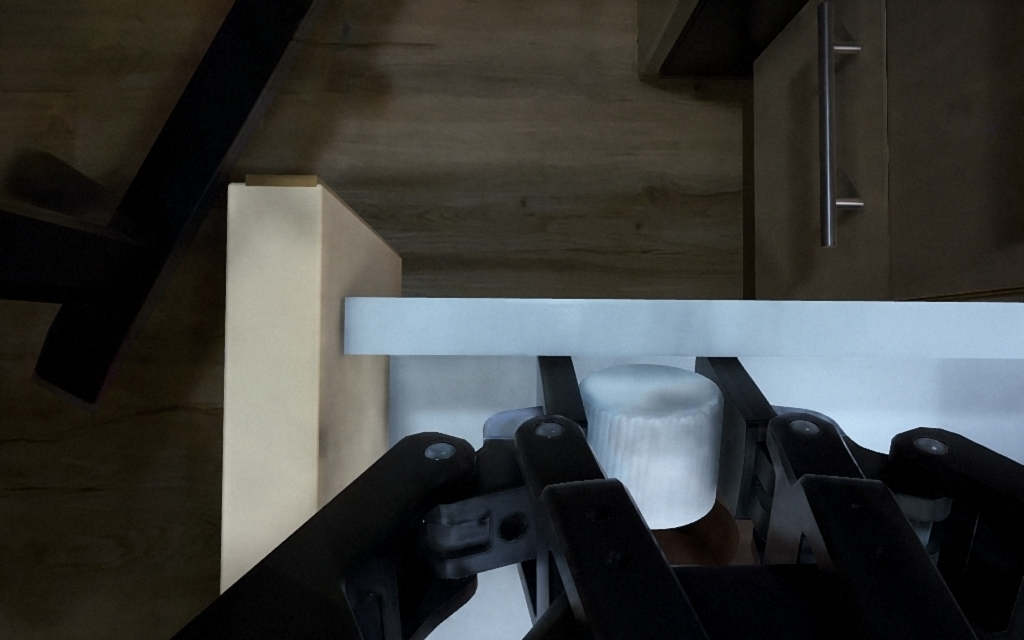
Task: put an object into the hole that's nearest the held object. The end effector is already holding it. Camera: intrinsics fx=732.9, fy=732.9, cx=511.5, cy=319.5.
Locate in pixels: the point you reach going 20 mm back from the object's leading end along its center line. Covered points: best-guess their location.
(644, 402)

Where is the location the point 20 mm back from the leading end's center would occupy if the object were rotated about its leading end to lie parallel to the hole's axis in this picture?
(649, 409)

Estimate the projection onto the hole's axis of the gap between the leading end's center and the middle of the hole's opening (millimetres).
8.4 mm

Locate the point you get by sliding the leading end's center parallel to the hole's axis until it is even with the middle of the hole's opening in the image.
(637, 521)

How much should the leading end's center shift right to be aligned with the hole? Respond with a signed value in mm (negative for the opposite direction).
5.6

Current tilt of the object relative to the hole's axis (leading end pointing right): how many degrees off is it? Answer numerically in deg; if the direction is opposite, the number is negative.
3

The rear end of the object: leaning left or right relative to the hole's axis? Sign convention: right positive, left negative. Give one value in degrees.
-3

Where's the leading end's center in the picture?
(641, 489)

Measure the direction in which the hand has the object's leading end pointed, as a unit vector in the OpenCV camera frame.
[0.01, 0.96, 0.27]

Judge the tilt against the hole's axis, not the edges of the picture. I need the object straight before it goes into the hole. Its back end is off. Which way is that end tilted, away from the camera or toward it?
Away from the camera.

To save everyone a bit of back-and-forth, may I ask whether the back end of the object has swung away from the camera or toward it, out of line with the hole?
Away
